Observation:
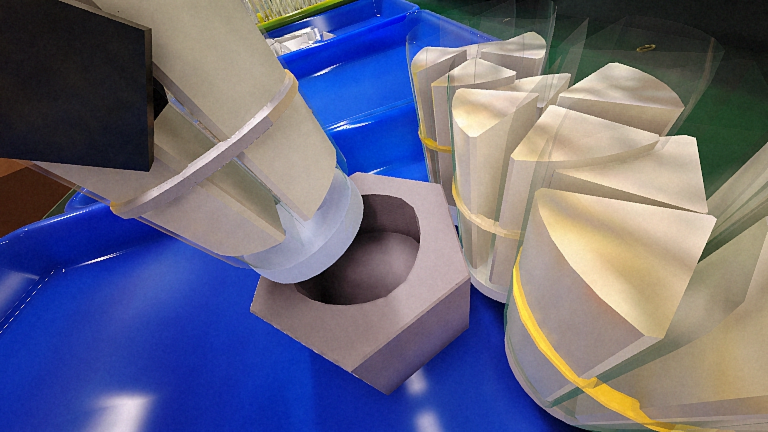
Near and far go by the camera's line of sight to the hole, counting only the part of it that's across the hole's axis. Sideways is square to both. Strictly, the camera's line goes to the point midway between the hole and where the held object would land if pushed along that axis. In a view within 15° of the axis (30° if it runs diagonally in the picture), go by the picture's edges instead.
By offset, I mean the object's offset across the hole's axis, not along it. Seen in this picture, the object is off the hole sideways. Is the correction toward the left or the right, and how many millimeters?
Toward the right, 9.0 mm

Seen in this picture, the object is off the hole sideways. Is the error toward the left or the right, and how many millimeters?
Toward the left, 9.0 mm

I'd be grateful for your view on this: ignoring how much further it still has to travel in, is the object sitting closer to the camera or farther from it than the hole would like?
farther

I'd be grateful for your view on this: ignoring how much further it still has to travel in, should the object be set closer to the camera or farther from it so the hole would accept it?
closer

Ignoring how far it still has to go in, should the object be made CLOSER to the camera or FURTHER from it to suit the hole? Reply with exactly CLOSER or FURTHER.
CLOSER

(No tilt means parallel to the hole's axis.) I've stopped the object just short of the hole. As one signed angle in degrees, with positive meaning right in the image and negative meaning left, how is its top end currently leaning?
-9.7°

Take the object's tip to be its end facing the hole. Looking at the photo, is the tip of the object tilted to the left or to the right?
To the right.

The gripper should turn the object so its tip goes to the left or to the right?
So the tip goes to the left.
